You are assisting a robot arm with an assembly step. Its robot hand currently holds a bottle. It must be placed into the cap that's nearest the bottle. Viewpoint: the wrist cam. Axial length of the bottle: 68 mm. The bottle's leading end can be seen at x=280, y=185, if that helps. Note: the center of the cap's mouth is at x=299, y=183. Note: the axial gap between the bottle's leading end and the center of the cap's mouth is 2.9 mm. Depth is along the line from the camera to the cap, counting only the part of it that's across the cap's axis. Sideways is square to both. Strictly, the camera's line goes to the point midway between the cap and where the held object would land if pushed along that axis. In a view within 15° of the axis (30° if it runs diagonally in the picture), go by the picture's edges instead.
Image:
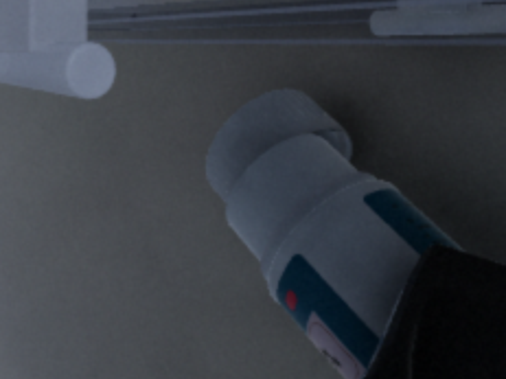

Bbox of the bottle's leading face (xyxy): [226, 134, 330, 232]
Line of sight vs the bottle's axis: 59.4 deg
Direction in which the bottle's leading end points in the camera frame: [-0.61, -0.49, 0.62]
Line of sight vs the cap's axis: 61.0 deg
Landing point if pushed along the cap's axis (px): x=273, y=177
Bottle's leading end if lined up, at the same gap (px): x=307, y=190
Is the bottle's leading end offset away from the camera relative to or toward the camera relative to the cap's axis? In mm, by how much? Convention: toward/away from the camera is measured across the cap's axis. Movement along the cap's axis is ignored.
Toward, 11.0 mm
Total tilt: 0.6 deg
